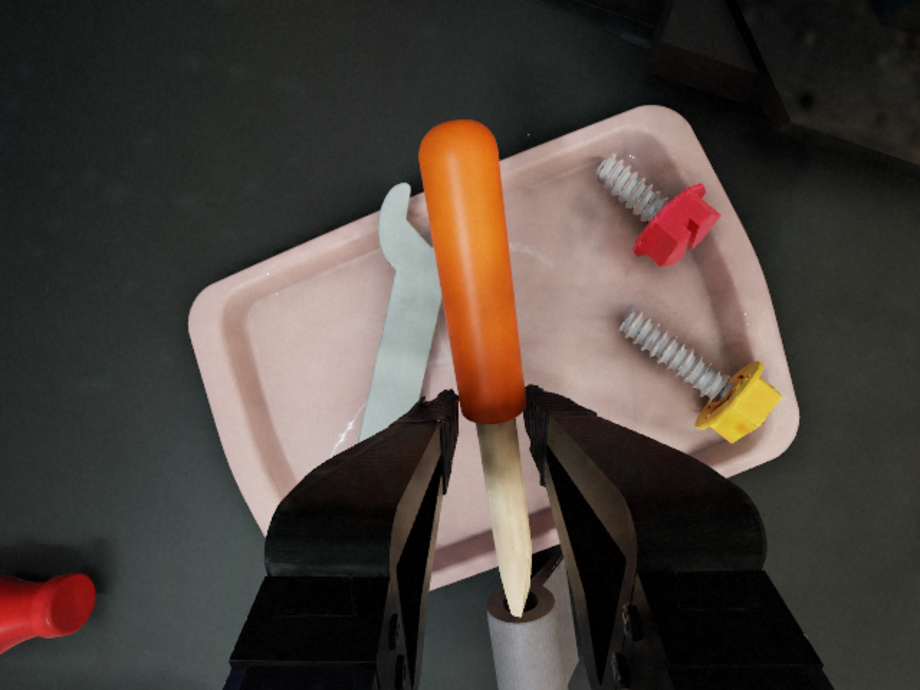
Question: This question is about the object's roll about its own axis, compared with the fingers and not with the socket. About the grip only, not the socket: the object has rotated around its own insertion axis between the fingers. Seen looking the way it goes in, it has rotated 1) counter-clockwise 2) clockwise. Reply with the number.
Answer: 2
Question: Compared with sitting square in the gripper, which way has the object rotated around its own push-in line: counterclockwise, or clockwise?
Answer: It has rotated clockwise, by 20 degrees.
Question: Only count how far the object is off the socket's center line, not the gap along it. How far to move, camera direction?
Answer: 5.7 mm away from the camera.
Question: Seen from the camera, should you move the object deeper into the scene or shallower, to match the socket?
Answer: Deeper
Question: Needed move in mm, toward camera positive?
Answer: -5.7 mm
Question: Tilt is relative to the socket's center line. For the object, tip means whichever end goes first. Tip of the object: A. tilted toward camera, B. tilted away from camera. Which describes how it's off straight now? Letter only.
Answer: B
